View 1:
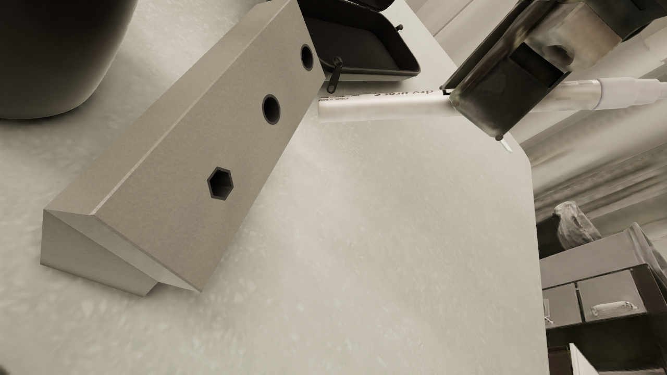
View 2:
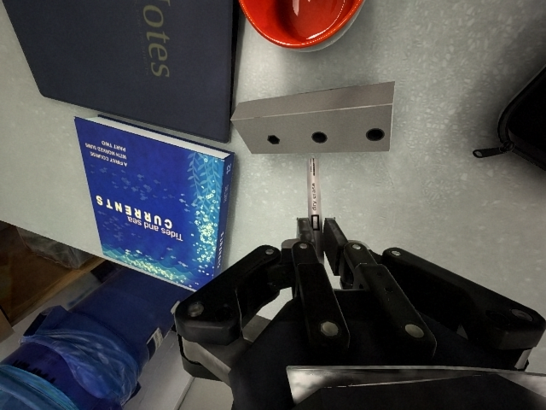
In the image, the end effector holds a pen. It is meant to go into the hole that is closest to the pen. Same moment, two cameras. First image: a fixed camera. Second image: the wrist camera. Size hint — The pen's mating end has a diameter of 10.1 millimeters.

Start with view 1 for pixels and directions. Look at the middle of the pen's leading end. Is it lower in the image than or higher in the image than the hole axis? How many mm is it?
2 mm lower
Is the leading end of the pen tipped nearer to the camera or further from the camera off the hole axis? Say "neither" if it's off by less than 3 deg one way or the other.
Nearer
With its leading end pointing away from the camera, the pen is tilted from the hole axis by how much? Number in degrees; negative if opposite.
-16
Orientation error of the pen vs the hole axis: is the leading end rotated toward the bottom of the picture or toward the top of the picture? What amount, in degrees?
1 deg up
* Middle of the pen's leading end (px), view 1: (320, 110)
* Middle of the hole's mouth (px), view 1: (271, 109)
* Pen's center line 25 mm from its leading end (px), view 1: (381, 106)
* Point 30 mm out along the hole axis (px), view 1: (332, 104)
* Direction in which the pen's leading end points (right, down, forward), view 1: [-0.98, 0.01, 0.19]
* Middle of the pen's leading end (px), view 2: (312, 161)
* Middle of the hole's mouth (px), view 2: (319, 137)
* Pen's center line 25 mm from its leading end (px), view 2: (313, 189)
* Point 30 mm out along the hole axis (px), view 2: (311, 165)
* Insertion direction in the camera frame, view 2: [0.28, -0.86, 0.42]
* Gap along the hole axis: 24 mm
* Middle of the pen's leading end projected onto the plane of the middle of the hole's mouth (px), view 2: (318, 139)
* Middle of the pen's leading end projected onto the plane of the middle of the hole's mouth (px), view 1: (272, 113)
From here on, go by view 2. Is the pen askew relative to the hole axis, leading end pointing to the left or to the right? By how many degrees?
15 deg left
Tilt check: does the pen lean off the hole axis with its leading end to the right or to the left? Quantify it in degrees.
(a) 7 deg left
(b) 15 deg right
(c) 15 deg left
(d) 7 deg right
c
